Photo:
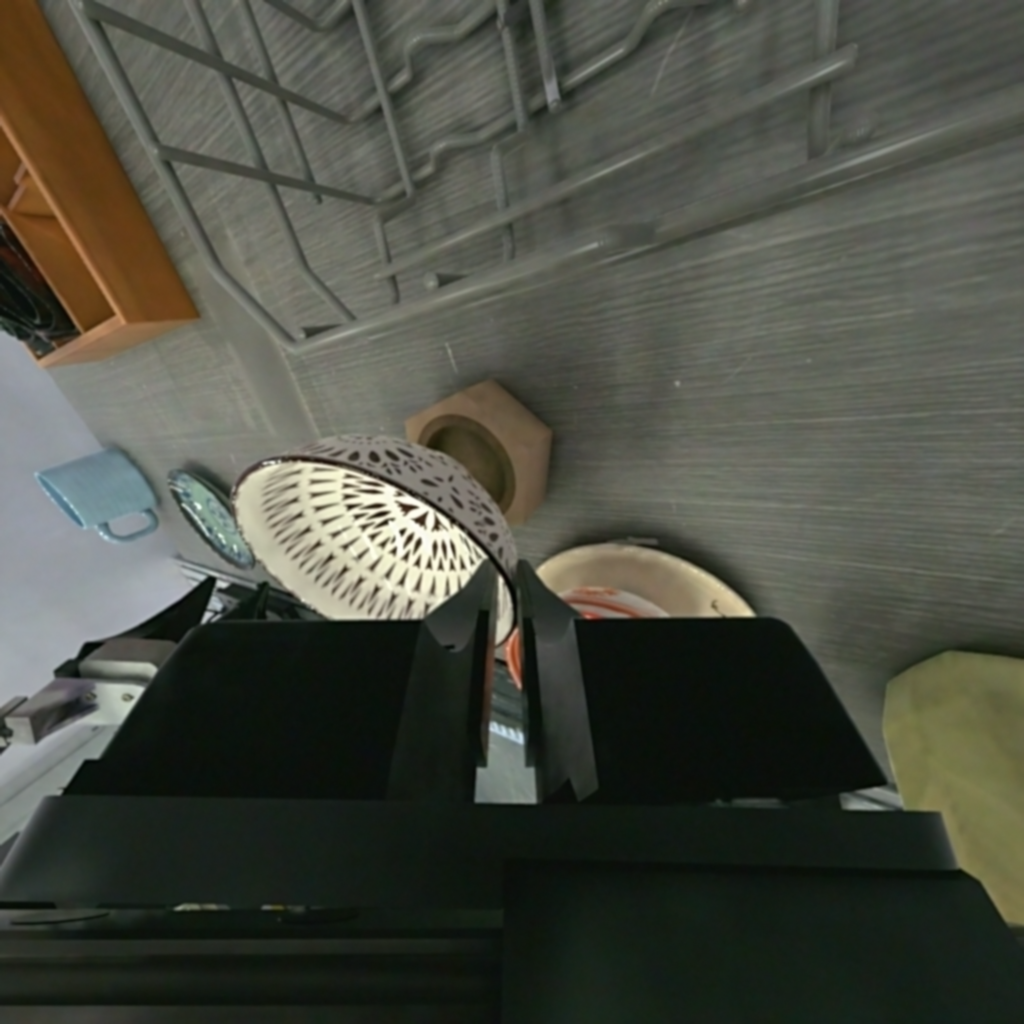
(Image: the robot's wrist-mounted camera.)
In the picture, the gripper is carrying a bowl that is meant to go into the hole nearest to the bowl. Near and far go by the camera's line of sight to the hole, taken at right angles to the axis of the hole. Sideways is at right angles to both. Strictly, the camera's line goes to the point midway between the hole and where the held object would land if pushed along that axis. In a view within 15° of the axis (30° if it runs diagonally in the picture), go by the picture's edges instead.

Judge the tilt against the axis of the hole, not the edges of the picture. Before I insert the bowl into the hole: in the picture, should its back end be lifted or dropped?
Lifted
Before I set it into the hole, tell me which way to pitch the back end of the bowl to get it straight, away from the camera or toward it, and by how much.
Away from the camera by 3°
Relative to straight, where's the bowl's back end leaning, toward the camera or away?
It's leaning toward the camera.
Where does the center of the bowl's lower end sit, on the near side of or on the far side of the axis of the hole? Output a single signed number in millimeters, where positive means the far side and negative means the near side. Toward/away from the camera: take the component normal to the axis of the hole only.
-2.8
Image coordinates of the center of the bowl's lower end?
(436, 487)
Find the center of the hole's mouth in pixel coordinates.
(463, 472)
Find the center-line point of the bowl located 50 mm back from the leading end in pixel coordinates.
(387, 562)
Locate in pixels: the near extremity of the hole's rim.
(494, 450)
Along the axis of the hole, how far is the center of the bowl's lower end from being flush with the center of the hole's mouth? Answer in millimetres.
26.1 mm
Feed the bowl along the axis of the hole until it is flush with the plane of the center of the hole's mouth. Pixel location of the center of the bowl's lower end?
(464, 467)
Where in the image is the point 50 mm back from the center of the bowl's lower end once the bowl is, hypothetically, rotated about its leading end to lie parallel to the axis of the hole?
(360, 541)
